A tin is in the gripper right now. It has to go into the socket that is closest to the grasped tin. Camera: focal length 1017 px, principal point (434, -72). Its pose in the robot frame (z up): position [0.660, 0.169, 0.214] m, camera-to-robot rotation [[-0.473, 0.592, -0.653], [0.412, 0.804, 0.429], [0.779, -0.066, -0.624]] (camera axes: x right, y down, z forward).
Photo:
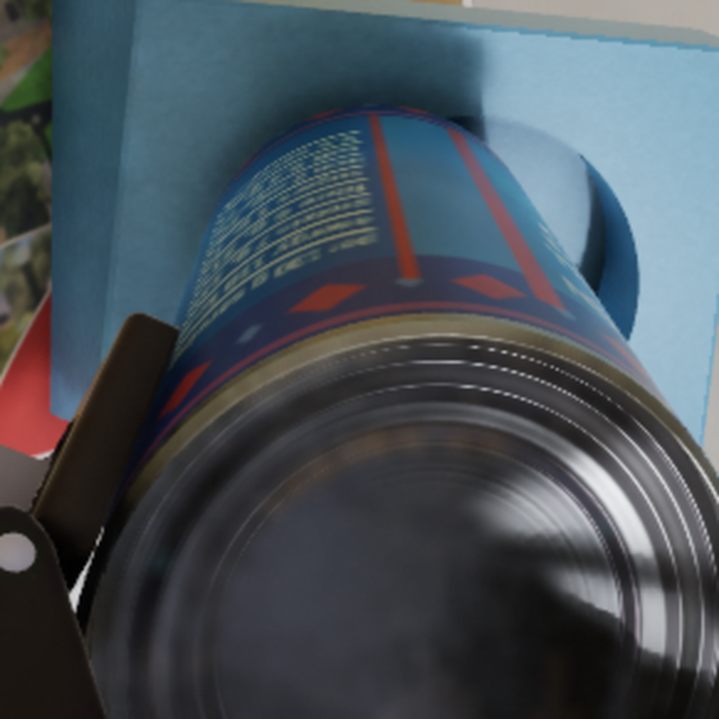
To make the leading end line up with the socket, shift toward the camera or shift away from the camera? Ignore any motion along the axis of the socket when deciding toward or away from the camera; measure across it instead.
Away

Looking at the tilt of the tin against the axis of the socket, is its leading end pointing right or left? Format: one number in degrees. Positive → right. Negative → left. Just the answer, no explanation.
0

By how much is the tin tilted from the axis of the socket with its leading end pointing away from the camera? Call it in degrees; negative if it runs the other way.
1

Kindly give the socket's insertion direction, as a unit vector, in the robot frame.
[-0.62, 0.34, -0.71]

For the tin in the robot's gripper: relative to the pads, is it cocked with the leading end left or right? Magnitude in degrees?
Left, 1°

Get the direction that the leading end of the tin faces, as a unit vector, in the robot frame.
[-0.62, 0.35, -0.70]

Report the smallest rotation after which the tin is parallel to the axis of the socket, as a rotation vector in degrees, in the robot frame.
[-1, 0, 1]
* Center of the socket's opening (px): (467, 291)
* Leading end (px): (372, 272)
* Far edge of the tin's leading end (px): (415, 430)
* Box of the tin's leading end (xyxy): [199, 104, 538, 437]
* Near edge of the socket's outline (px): (422, 123)
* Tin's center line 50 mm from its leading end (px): (387, 383)
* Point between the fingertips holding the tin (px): (394, 455)
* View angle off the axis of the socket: 24°
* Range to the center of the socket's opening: 23.7 cm
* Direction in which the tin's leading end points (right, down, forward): [-0.11, -0.04, 0.99]
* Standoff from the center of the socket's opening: 1 mm
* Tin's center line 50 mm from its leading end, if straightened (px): (390, 387)
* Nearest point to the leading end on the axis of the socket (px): (467, 293)
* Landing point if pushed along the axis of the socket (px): (372, 270)
